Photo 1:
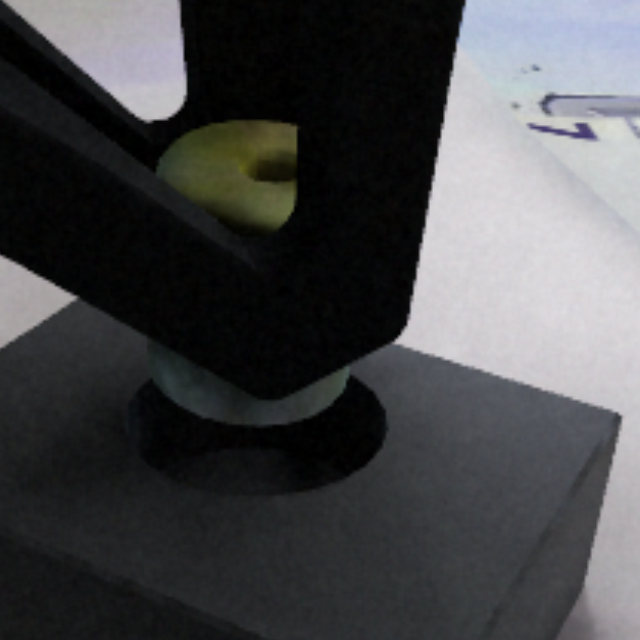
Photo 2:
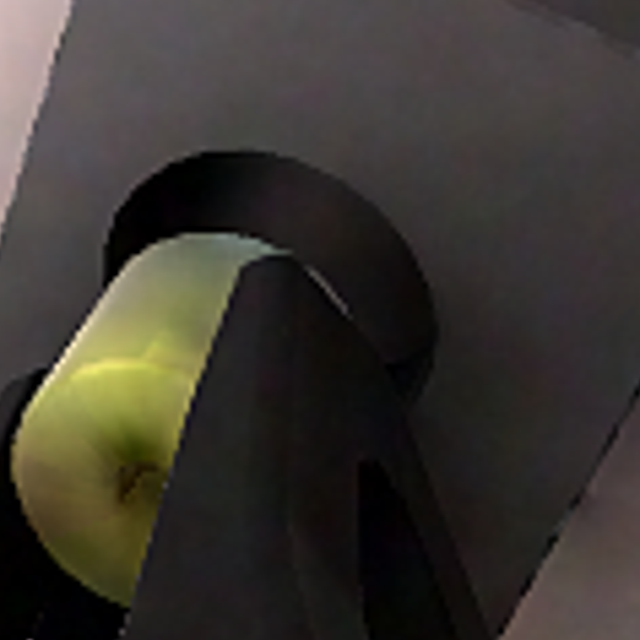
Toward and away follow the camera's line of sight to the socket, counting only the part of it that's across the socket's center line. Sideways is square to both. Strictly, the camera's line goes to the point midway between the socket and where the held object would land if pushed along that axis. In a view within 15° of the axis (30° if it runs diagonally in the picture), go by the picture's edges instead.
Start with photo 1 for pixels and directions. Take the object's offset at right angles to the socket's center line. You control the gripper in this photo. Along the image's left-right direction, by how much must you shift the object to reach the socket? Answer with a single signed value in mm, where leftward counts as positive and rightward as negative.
-1.1 mm
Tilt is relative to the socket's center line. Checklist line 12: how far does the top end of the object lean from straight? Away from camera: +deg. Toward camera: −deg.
-5°
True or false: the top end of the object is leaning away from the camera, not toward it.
False
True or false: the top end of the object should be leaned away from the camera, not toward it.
True
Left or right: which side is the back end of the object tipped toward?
Right
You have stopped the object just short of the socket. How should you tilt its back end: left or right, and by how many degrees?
Left, 5°
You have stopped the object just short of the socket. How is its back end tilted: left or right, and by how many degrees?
Right, 5°
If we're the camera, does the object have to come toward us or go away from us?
toward us
